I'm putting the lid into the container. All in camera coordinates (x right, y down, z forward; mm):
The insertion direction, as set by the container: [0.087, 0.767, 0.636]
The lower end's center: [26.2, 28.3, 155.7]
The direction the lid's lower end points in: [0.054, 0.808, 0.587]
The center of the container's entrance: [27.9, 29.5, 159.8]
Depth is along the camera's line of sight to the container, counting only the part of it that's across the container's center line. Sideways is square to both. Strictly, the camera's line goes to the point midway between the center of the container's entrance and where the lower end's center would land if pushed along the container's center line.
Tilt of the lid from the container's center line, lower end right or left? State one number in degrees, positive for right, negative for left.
-1
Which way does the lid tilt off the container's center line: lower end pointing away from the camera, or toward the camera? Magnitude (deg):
4° toward
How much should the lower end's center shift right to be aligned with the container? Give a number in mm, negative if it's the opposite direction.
1.0
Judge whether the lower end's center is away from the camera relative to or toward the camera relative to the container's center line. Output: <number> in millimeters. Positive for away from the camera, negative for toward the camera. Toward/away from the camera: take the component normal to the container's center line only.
-2.6
